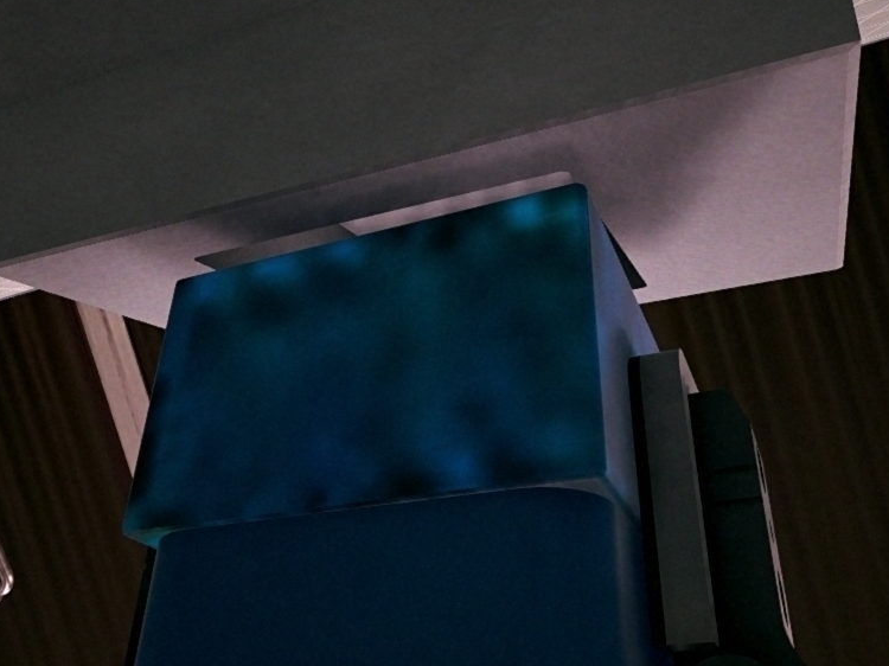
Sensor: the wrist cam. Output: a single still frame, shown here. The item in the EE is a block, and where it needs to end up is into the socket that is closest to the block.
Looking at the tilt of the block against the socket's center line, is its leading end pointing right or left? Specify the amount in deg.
right, 5 deg

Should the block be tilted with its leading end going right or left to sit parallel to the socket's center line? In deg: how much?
left, 5 deg

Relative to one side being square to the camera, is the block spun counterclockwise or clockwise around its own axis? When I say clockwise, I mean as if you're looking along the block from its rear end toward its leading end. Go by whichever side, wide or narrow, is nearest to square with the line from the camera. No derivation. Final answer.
counterclockwise

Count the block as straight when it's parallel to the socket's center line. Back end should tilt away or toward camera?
away

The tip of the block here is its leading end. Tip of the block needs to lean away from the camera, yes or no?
No

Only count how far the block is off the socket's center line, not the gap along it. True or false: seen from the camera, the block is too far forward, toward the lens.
True

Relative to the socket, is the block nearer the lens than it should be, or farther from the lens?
Nearer

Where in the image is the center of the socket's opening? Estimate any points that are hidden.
(444, 274)

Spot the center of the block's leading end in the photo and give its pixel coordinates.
(449, 341)

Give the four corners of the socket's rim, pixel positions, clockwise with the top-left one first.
(190, 258), (567, 169), (648, 287), (370, 337)

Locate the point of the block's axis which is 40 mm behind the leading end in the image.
(442, 587)

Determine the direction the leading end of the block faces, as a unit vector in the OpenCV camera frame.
[0.02, -0.86, 0.51]

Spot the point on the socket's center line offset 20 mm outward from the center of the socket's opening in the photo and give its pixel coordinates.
(452, 380)

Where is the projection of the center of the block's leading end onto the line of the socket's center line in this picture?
(450, 359)
